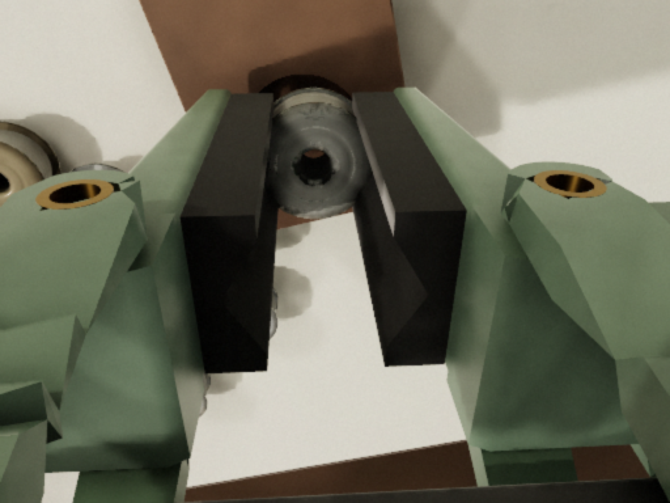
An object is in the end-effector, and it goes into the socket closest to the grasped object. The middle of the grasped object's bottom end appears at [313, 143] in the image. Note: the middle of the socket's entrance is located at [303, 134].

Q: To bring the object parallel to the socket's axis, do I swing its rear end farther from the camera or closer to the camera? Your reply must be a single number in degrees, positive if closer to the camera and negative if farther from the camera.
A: -4.8

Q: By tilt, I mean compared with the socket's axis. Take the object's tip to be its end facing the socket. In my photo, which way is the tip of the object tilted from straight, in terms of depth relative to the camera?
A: Away from the camera

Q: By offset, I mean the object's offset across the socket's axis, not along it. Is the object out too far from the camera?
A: No

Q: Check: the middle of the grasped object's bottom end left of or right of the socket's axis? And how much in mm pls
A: right, 1.9 mm

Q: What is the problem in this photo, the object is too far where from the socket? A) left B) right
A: B

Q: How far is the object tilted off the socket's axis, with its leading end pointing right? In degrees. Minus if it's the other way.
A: 0.4
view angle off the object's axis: 19.4°
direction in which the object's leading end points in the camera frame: [-0.06, -0.51, 0.86]
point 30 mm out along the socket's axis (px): [307, 209]
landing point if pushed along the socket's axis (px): [312, 130]
